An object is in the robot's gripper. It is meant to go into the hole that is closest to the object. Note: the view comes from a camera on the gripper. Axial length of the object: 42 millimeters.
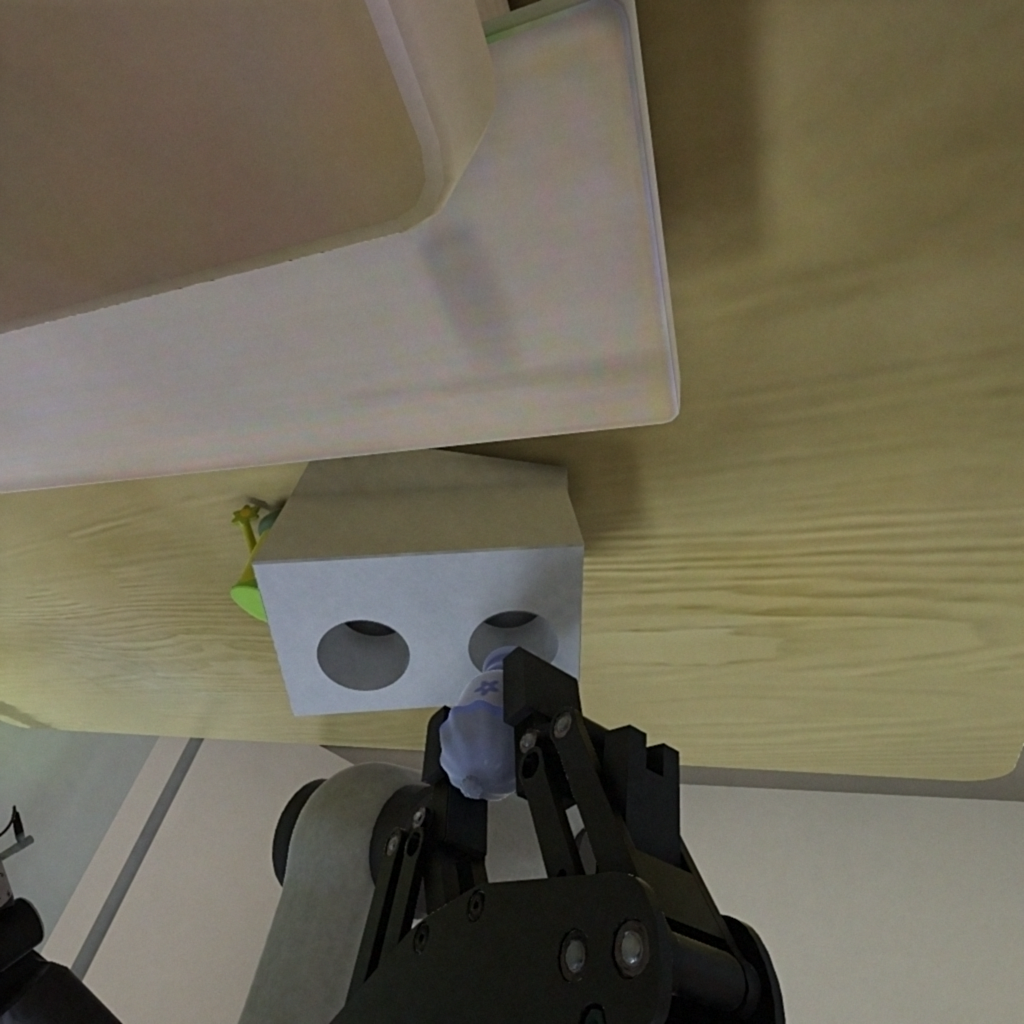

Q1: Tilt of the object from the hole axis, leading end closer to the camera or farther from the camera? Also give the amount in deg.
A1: farther, 8°
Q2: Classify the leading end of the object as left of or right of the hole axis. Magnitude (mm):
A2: right, 0.4 mm
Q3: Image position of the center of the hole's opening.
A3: [513, 647]
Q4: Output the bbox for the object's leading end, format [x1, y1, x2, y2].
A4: [483, 644, 553, 706]
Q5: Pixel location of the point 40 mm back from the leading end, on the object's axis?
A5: [470, 787]
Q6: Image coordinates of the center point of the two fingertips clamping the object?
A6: [498, 705]
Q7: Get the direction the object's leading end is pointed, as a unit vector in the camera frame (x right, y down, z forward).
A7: [0.26, -0.35, 0.90]
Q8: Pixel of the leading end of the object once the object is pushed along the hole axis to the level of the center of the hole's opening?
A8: [515, 647]
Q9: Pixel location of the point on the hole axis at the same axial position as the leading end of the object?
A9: [516, 675]
